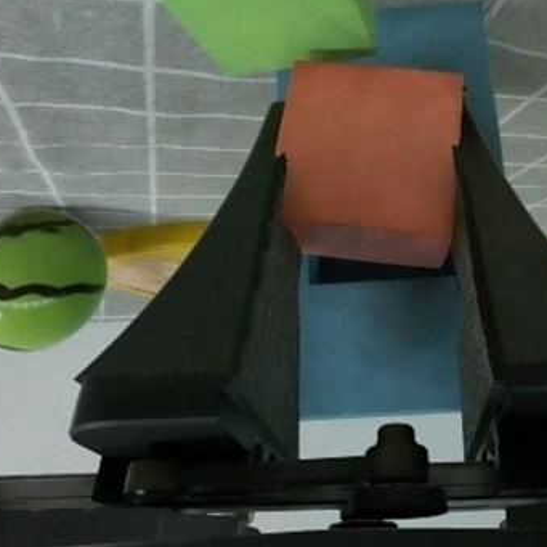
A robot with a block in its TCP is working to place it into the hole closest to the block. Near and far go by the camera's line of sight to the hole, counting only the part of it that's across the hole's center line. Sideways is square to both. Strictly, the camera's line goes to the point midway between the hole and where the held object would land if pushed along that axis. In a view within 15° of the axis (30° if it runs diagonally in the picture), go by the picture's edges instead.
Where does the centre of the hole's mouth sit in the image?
(379, 208)
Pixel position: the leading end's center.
(375, 192)
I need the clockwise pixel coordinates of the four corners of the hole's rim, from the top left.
(307, 149), (446, 135), (460, 275), (308, 287)
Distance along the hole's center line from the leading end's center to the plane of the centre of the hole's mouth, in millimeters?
6 mm
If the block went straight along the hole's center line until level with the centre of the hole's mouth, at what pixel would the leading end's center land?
(378, 198)
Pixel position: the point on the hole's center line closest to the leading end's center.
(376, 202)
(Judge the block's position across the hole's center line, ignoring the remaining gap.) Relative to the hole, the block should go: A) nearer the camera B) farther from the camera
A
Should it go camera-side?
Yes.
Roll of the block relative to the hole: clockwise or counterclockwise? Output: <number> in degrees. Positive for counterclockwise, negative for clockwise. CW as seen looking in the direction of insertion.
-9
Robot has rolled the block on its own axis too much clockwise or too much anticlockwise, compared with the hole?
clockwise
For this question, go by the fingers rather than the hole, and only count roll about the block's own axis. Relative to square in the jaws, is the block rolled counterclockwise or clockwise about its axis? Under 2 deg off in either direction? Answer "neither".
Clockwise
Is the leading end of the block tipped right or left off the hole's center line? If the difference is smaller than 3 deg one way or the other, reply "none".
Left
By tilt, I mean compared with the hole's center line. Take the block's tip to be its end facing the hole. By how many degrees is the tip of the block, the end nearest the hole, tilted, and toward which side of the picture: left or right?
6° to the left
